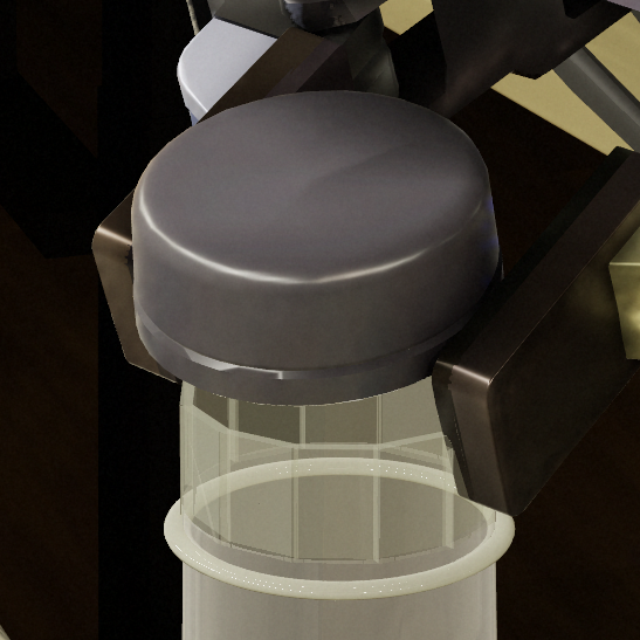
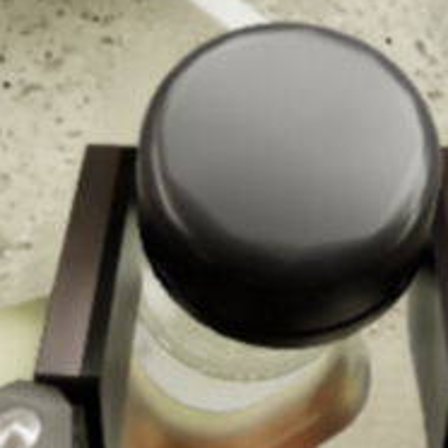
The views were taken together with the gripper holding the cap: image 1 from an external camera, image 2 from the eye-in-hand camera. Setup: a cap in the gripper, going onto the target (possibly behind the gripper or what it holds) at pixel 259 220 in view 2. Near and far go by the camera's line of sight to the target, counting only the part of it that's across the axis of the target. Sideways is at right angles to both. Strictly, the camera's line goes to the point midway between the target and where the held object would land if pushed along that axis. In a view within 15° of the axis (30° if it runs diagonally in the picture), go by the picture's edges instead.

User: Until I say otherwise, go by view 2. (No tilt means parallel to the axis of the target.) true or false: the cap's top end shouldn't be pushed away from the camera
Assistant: true

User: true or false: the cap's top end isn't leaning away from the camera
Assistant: false

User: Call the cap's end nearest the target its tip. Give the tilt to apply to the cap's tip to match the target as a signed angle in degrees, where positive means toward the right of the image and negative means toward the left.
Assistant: -9°

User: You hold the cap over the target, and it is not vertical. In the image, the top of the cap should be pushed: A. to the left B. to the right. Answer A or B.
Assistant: B

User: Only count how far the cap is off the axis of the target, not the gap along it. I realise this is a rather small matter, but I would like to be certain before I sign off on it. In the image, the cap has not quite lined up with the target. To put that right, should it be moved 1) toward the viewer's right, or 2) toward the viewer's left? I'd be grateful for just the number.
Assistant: 2

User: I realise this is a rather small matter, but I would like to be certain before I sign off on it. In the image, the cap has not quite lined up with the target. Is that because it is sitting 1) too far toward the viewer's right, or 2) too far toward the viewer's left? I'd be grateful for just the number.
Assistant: 1

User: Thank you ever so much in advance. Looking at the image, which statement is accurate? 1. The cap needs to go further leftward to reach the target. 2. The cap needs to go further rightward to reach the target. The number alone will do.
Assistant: 1

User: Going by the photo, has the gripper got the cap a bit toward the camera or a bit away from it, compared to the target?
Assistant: A bit away from the camera, 1 mm.

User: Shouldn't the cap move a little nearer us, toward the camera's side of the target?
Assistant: Yes
